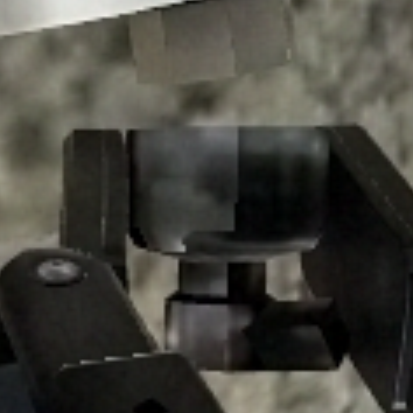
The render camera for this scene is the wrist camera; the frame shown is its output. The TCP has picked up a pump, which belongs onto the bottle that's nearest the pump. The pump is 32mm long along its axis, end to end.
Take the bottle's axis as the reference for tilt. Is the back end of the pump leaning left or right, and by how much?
Left, 10°

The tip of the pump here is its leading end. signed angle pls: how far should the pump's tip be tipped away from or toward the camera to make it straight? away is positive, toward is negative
-9°

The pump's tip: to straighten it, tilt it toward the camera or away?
Toward, by 9°.

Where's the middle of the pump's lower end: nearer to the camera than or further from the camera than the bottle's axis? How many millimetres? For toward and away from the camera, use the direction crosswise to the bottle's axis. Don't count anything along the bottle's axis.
Can't tell exactly from this view: probably between 3 mm nearer and 13 mm further. I'd look again from closer, or from another side.
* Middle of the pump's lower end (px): (226, 125)
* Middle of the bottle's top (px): (218, 70)
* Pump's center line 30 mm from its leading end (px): (218, 360)
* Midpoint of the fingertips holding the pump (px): (212, 189)
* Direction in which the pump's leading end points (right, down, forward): [0.03, -1.00, -0.08]
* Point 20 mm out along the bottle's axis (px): (240, 228)
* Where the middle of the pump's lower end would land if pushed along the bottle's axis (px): (218, 65)
